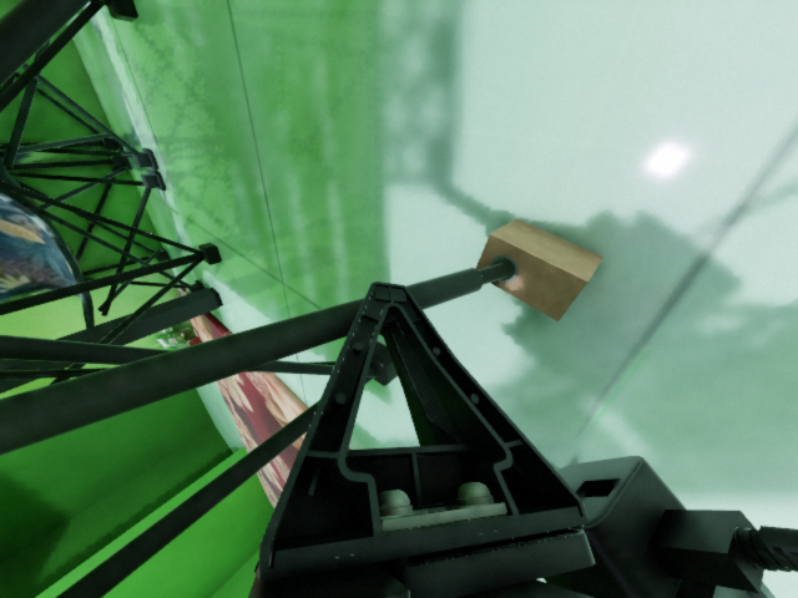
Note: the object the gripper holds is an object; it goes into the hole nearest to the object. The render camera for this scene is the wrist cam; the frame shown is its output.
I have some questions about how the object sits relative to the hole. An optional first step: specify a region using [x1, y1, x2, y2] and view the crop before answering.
[440, 190, 570, 320]
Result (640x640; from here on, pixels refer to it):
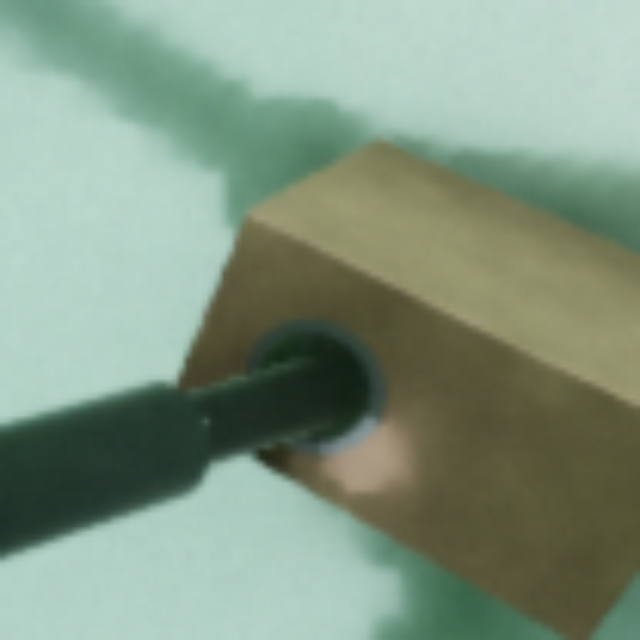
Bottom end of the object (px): (314, 393)
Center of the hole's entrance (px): (313, 387)
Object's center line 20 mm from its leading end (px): (185, 433)
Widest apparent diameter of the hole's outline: 119 px
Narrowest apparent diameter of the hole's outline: 106 px
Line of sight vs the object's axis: 38 degrees
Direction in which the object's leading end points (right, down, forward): [0.82, -0.25, 0.51]
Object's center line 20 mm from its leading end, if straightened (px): (229, 461)
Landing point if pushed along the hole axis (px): (326, 383)
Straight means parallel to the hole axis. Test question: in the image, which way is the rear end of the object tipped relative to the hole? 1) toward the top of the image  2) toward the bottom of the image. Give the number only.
1
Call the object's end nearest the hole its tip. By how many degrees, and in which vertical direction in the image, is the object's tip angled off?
3° down
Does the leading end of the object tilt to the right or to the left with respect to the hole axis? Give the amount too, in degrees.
15 degrees right
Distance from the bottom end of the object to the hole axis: 1.6 mm
